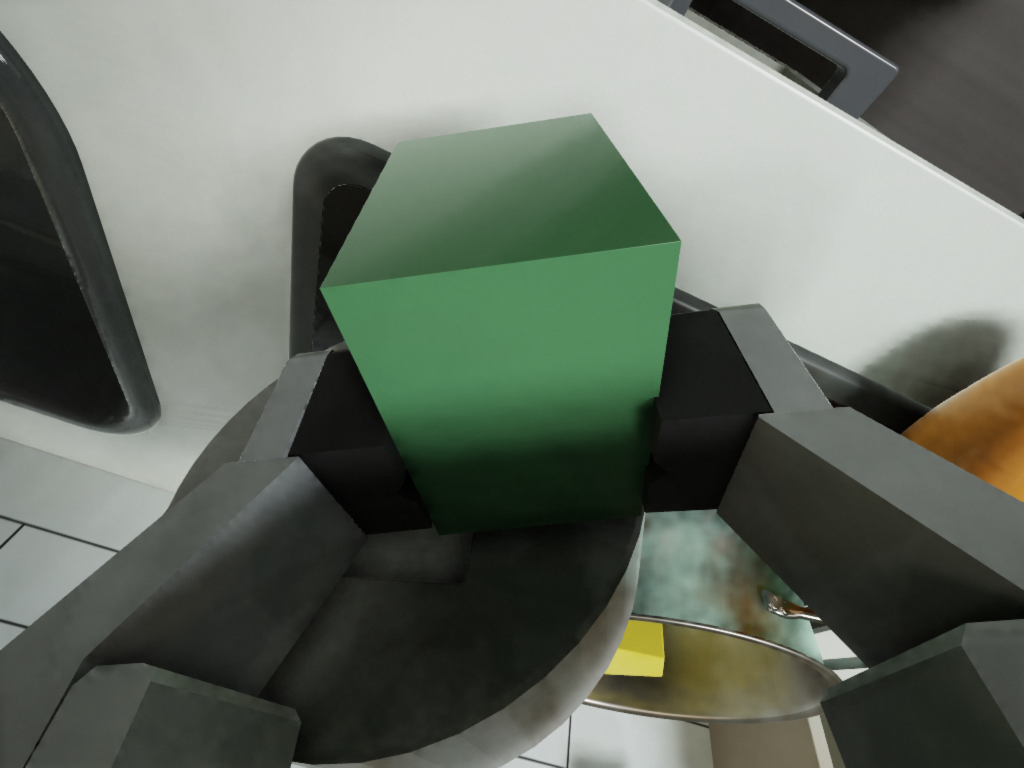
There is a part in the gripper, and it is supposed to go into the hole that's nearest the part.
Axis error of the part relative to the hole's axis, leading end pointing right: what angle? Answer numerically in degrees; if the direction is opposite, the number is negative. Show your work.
Leading end at [529, 418]
30 mm back along its center line: [503, 241]
If it were straight, that would be at [496, 243]
The difference has a component of 7.5 px right
At about 8.64 px/mm, that's 7.5 / 8.64 = 0.9 mm
Its rear end leans asin(0.9 / 30) = 2° that way, so its leading end points left
So: -2
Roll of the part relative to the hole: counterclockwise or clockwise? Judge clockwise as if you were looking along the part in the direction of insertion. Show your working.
Across its leading end, its midline runs from [448, 427] to [611, 409]
Matched to the hole, that would run from [450, 417] to [613, 418]
So it's rolled about 9° counterclockwise
So: Counterclockwise
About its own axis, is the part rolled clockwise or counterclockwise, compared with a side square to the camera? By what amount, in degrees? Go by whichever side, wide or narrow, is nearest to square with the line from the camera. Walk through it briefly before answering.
Across its leading end, its midline runs from [448, 427] to [611, 409]
Square to the camera, that would run from [448, 429] to [610, 406]
So it's rolled about 2° clockwise
So: 2° clockwise
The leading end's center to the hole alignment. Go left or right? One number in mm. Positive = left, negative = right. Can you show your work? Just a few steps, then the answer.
Leading end at [529, 418], hole at [400, 452]
Gap along the axis ≈ 5.2 mm
Pushed straight in, it lands at [533, 438]
Its miss has a component of 129.8 px right
Scale that way ≈ 5.94 px/mm
Offset = 129.8 / 5.94 = 21.9 mm
So: 21.9
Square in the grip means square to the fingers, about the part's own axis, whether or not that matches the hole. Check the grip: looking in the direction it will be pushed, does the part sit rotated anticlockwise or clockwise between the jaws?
It sits rotated anticlockwise between the jaws.
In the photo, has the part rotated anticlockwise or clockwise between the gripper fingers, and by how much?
It has rotated 2° anticlockwise between the fingers.
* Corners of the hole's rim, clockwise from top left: [360, 370], [505, 365], [463, 584], [255, 571]
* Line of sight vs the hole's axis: 44°
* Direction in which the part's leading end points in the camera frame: [0.12, 0.72, 0.68]
